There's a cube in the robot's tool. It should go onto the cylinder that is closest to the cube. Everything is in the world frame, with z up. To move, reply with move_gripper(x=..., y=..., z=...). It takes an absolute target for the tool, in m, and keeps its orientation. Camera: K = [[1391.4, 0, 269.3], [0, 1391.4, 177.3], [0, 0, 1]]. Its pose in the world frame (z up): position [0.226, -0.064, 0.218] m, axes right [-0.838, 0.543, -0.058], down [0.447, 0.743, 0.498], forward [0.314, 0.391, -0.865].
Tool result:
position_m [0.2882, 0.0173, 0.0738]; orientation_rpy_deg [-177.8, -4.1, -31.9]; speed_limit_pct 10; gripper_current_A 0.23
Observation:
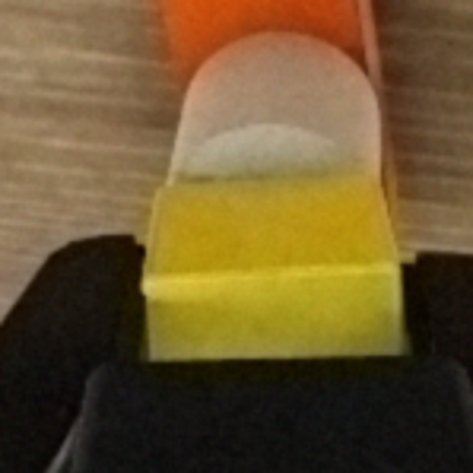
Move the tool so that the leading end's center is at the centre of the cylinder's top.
move_gripper(x=0.2853, y=0.0117, z=0.0697)
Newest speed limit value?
10%
